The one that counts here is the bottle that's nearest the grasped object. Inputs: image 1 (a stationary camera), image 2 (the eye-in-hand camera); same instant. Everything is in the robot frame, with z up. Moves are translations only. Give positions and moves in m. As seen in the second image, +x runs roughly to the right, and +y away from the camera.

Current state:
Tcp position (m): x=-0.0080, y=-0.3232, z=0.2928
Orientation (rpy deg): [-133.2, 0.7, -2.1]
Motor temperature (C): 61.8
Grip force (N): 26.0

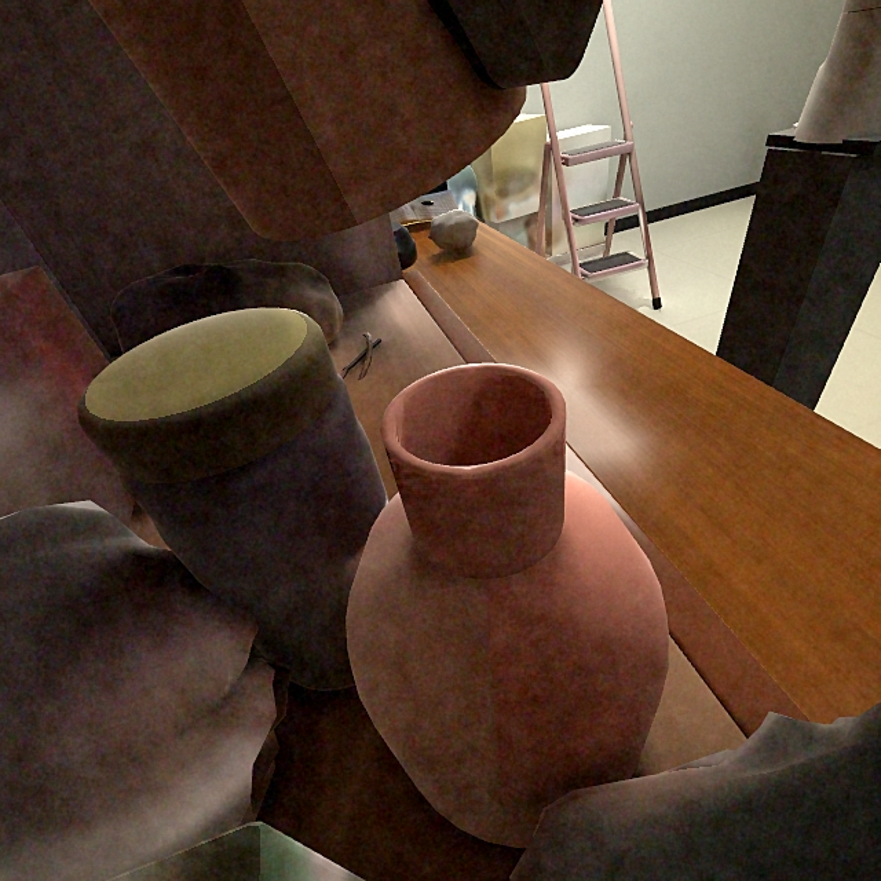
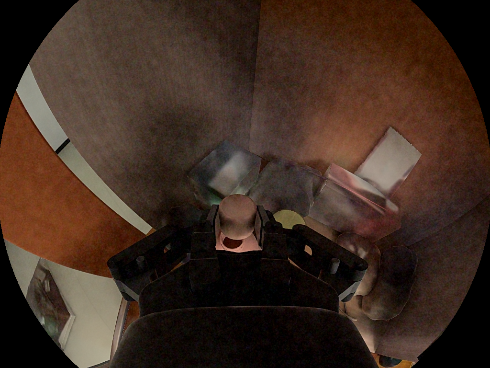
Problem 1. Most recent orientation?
[-133.2, 0.7, -2.1]

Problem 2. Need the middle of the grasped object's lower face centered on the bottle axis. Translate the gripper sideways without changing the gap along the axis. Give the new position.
x=-0.0136, y=-0.3259, z=0.2928
